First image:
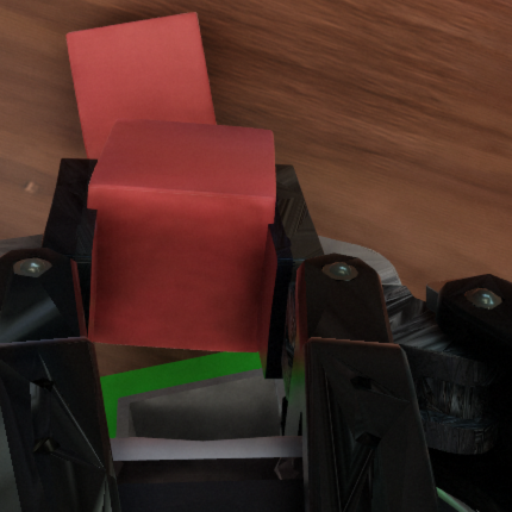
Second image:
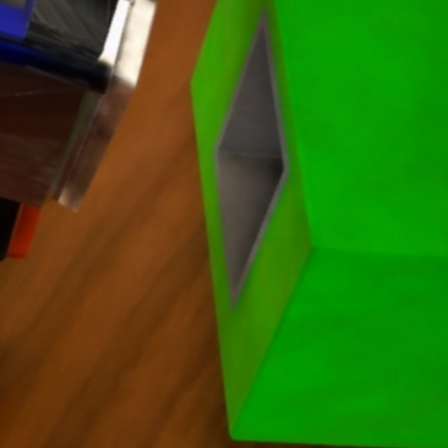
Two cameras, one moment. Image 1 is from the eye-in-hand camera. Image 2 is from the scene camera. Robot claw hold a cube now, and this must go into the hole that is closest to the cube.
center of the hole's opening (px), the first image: (206, 436)
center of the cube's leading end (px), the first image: (178, 300)
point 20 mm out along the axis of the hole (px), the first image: (189, 347)
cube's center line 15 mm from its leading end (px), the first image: (183, 224)
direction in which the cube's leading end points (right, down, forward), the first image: [-0.09, 0.95, 0.31]
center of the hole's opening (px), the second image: (248, 160)
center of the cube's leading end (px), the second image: (60, 138)
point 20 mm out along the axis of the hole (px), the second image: (125, 150)
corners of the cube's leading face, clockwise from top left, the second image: (96, 8), (57, 158), (24, 263), (62, 120)
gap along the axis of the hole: 30.8 mm
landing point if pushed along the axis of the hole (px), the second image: (250, 154)
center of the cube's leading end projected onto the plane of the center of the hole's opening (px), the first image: (206, 442)
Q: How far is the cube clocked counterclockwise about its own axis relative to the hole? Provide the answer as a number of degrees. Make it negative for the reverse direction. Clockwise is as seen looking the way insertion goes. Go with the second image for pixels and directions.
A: -7
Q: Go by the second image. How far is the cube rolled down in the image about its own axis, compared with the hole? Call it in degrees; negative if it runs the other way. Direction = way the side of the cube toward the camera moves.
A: 7
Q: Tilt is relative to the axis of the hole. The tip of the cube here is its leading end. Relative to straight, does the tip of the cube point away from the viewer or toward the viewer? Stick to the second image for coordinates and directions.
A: toward
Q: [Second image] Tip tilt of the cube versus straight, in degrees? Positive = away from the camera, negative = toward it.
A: -7°
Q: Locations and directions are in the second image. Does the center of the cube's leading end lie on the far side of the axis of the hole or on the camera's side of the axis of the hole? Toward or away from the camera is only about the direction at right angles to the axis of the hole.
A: camera's side
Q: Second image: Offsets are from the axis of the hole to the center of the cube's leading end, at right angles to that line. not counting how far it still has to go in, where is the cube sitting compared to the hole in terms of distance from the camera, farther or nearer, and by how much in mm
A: nearer, 1.3 mm
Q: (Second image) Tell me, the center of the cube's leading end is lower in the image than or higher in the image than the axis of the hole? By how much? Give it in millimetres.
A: higher, 1.0 mm
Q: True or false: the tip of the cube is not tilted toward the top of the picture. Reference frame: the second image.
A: True
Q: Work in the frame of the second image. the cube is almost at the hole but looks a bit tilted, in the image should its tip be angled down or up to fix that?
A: its tip should be angled up.
